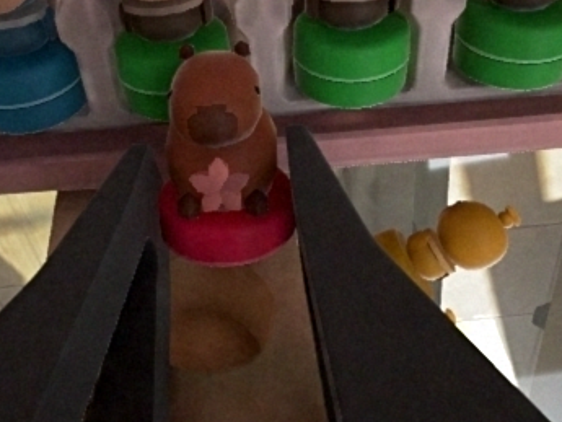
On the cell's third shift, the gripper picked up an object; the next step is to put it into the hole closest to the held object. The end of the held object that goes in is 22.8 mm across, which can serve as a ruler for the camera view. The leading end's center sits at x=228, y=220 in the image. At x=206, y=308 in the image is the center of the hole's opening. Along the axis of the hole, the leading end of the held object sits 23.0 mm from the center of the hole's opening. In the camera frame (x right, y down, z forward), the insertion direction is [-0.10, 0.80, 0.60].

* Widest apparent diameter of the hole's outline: 143 px
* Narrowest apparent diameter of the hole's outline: 118 px
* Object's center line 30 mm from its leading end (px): x=213, y=53
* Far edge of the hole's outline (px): x=211, y=254
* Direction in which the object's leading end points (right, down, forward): [0.06, 0.87, 0.49]
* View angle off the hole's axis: 37 degrees
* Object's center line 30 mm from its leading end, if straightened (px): x=245, y=66
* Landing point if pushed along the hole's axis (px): x=219, y=307
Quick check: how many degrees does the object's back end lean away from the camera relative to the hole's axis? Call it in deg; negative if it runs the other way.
7
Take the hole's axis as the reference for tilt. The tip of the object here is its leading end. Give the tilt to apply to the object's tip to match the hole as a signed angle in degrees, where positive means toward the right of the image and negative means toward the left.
-9°
